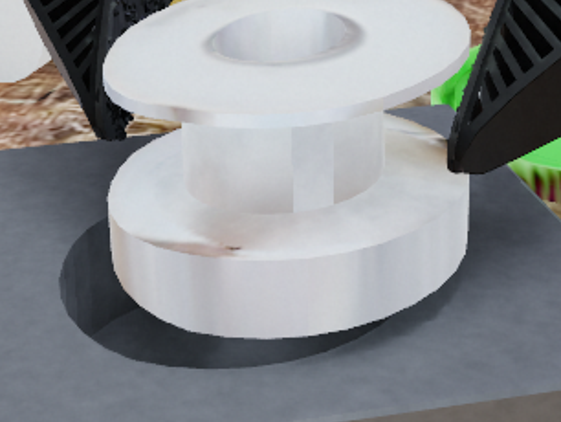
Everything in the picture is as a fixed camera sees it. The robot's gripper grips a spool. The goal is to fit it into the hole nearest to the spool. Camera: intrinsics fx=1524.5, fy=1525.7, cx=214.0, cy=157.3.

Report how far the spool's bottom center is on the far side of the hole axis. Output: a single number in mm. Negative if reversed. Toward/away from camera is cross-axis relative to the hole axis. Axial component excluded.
-0.3

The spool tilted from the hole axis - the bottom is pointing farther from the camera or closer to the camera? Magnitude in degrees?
1.5° farther

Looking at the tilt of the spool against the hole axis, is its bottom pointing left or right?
Right

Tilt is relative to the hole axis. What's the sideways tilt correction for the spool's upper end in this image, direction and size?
Right, 1.7°

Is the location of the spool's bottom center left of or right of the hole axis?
Right

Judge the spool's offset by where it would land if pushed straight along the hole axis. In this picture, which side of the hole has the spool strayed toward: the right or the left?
It has strayed toward the right.
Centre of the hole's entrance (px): (229, 268)
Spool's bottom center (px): (280, 236)
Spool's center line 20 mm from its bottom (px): (277, 109)
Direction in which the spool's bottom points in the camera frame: [0.04, 0.90, 0.44]
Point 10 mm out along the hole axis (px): (228, 207)
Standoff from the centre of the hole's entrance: 5.4 mm
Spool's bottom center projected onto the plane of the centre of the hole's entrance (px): (280, 269)
